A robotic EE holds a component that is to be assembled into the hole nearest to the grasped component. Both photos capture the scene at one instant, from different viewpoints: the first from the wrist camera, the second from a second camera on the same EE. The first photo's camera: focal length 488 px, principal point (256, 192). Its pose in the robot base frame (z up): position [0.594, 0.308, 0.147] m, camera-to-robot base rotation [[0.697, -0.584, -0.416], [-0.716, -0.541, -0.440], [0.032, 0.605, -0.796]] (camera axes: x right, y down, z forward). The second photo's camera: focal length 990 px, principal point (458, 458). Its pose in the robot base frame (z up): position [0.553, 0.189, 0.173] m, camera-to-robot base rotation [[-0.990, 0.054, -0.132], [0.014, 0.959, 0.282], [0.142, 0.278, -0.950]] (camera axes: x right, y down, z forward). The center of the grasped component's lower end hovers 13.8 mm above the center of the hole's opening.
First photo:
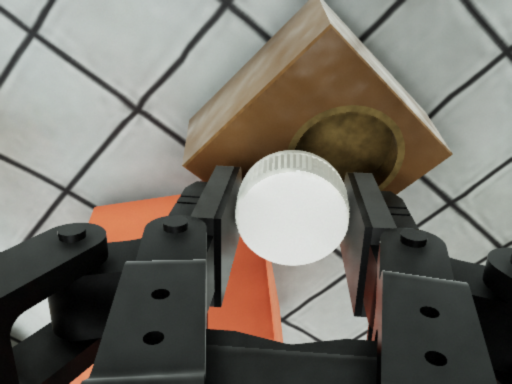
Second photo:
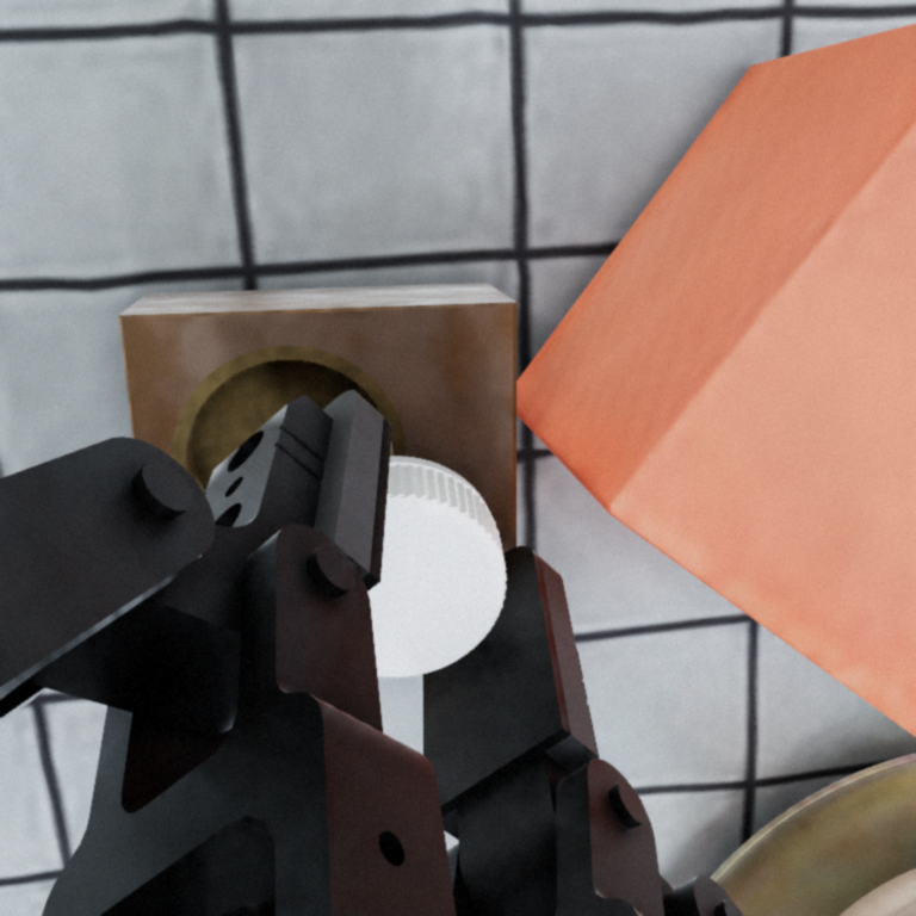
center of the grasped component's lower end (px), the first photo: (292, 198)
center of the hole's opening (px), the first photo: (345, 159)
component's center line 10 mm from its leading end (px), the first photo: (292, 216)
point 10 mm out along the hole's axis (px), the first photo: (351, 178)
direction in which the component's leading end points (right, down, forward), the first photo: [0.07, -0.46, 0.88]
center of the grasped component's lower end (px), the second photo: (394, 545)
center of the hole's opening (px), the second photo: (291, 460)
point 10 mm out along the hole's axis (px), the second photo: (290, 480)
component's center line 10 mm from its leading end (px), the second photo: (397, 586)
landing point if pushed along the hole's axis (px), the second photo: (387, 513)
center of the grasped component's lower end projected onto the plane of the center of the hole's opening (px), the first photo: (288, 170)
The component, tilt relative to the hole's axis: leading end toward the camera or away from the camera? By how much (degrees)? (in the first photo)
away, 11 degrees
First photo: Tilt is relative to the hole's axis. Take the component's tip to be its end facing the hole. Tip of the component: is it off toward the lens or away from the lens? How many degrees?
Away from the lens, 11°
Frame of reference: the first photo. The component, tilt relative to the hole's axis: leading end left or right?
right
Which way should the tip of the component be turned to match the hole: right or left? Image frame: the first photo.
Left
